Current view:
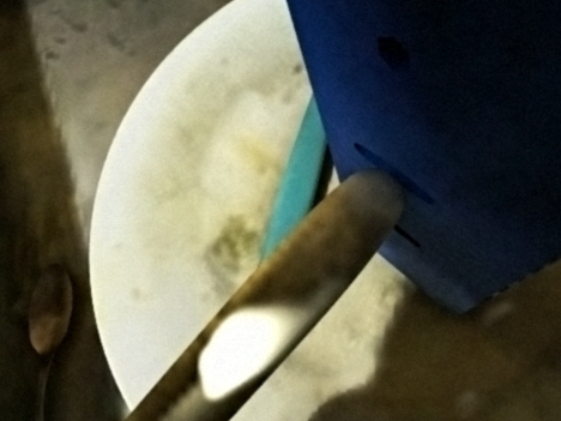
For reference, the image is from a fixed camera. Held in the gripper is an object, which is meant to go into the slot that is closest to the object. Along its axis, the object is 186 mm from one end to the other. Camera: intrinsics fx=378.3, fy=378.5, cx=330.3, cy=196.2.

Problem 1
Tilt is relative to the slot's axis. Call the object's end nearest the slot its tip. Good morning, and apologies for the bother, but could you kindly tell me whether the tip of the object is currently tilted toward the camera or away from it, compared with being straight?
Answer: Toward
